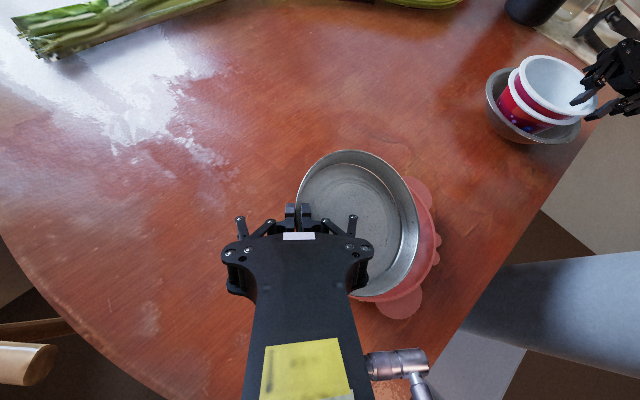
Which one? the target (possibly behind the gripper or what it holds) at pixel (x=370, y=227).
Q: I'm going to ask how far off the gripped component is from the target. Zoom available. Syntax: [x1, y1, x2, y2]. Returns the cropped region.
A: [200, 30, 540, 370]
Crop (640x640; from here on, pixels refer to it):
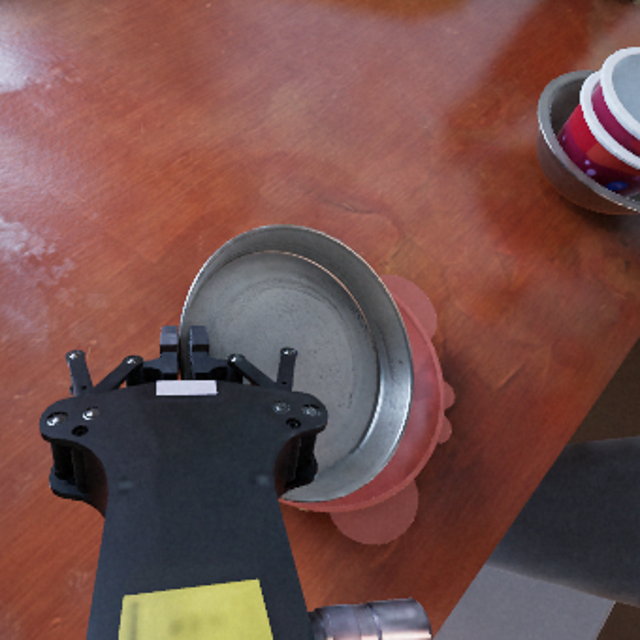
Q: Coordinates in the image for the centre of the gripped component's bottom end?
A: (289, 359)
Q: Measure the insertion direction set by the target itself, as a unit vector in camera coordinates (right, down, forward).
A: [-0.11, 0.36, 0.93]
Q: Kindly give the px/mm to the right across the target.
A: 1.6
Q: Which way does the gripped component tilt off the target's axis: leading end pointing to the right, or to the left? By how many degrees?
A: 18 degrees left
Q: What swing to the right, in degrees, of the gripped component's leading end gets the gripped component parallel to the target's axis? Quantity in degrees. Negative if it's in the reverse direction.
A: 18
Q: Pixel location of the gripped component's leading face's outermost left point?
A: (178, 349)
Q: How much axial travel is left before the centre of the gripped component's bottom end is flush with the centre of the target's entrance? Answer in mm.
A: Hard to tell from this far: roughly 16 to 44 mm. A closer look would help.
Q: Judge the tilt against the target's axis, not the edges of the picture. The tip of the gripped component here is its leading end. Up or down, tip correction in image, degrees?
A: Down 7°
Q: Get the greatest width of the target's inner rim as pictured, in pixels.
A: 253
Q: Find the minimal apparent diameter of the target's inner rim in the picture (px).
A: 227
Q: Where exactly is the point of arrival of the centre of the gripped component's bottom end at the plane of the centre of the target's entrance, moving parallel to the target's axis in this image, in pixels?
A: (279, 370)
